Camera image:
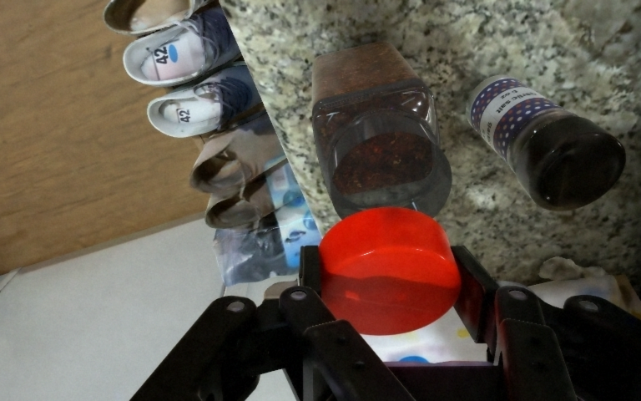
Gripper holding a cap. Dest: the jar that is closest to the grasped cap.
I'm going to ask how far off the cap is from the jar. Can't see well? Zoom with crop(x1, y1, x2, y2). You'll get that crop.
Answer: crop(250, 101, 550, 401)
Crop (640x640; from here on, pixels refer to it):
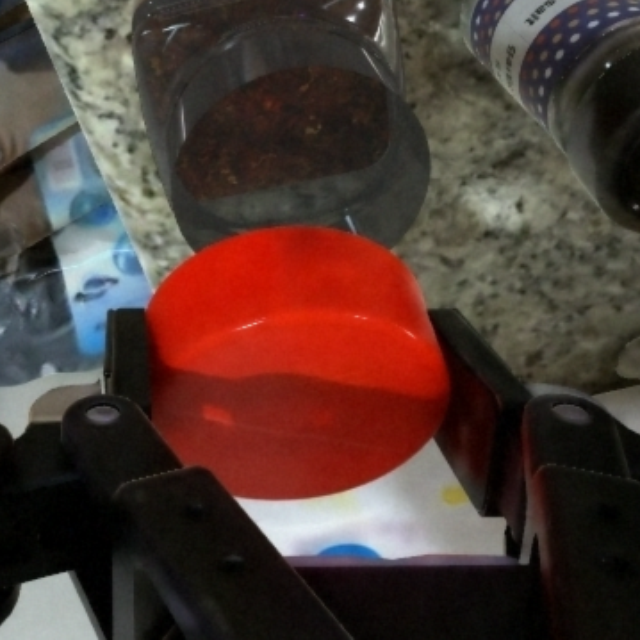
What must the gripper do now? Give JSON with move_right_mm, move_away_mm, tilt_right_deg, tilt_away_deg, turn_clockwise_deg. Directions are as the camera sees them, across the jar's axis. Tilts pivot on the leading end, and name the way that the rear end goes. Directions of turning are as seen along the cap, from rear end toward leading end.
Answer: {"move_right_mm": 11.0, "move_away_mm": -23.7, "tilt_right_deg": 2, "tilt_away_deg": -7, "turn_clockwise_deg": 0}
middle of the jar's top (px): (300, 188)
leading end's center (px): (280, 329)
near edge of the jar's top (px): (271, 71)
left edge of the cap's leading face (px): (146, 358)
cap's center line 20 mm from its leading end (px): (295, 412)
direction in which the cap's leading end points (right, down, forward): [-0.02, -0.64, 0.77]
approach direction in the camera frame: [-0.02, -0.54, 0.84]
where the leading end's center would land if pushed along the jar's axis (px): (272, 293)
